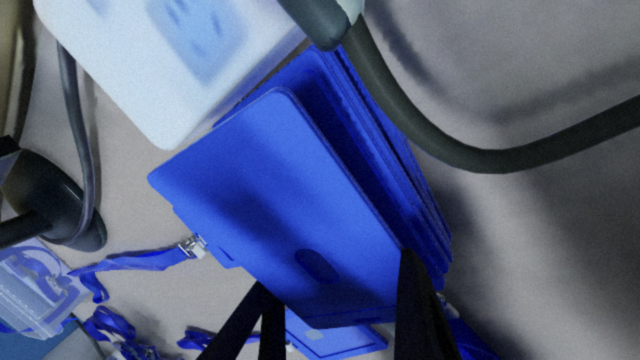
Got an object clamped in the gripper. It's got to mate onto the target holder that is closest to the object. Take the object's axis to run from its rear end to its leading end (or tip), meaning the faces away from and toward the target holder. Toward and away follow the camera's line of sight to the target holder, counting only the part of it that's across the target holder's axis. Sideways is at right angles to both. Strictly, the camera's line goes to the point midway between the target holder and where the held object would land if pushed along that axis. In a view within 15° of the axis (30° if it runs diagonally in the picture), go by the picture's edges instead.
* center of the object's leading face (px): [305, 242]
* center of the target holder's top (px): [321, 214]
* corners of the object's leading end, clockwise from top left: [149, 171], [285, 79], [447, 307], [315, 322]
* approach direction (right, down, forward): [0.40, -0.54, 0.74]
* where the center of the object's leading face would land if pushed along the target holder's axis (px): [326, 209]
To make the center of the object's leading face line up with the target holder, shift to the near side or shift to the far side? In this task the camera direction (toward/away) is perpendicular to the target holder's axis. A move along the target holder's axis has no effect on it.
far side
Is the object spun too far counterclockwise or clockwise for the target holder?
Clockwise
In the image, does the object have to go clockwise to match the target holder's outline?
No.
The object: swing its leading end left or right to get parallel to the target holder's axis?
right
